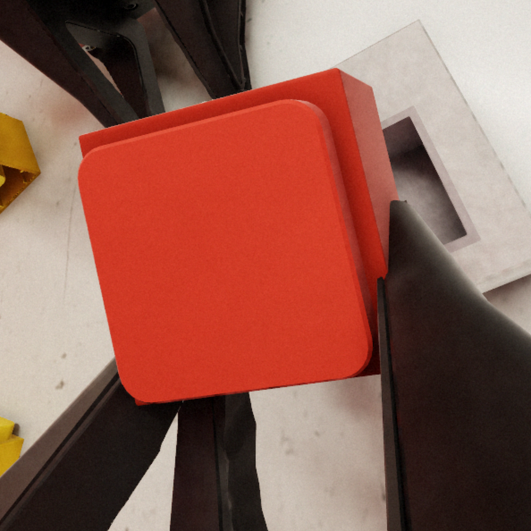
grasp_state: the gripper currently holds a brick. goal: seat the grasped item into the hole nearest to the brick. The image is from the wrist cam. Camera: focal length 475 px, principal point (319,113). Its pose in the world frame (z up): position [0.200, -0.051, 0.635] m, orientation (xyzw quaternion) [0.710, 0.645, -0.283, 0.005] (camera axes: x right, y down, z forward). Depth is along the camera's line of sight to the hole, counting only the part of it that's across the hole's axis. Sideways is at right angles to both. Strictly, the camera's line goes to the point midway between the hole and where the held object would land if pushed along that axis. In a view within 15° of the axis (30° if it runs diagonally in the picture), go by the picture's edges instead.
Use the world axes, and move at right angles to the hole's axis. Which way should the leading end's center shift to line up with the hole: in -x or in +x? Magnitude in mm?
-x, 4.8 mm

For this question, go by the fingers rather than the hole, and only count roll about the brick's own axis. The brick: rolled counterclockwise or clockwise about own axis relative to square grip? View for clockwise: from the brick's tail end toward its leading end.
clockwise

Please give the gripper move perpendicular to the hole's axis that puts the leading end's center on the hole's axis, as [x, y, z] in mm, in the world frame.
[-4.8, 2.5, 0.0]

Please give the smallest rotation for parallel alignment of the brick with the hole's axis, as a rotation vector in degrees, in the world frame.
[11, -23, 0]

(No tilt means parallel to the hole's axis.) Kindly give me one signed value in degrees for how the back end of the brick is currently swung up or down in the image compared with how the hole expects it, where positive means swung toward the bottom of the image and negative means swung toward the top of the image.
+12.7°

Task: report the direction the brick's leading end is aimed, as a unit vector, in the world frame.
[-0.39, -0.18, -0.90]

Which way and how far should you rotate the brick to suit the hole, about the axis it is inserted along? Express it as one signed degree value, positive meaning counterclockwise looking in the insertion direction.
+13.2°

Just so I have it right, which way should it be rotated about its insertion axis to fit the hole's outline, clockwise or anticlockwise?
Anticlockwise

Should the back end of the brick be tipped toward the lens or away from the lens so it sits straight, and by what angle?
Away from the lens, 22.4°
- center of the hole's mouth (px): (376,199)
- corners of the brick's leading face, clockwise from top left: (213,125), (371,85), (413,257), (250,285)
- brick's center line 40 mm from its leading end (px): (225,249)
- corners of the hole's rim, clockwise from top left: (301,170), (409,115), (467,234), (340,289)
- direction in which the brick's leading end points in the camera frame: [0.20, -0.01, 0.98]
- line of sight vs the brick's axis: 15.7°
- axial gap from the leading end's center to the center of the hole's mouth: 34.0 mm
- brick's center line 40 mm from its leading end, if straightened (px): (163,111)
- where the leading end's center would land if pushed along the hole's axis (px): (367,219)
